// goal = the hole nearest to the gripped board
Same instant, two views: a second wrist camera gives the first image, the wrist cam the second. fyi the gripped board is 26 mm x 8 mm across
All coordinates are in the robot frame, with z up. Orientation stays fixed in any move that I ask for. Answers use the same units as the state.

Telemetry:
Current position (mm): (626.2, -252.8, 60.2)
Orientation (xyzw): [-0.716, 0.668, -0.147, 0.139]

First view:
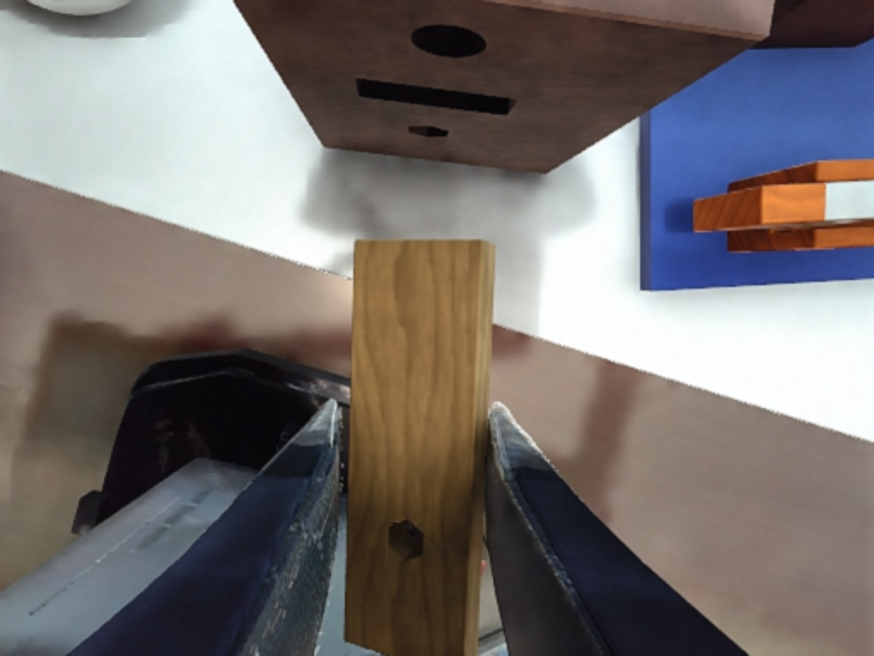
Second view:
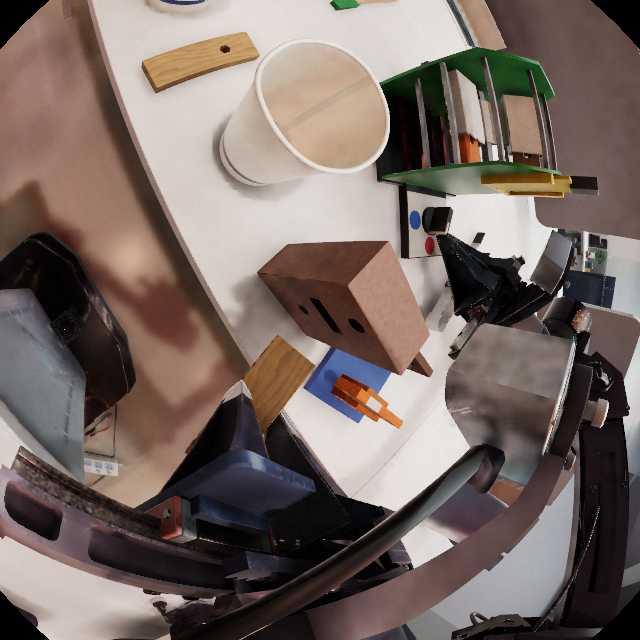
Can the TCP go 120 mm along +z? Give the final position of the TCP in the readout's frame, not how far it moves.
(626.2, -252.8, 180.2)
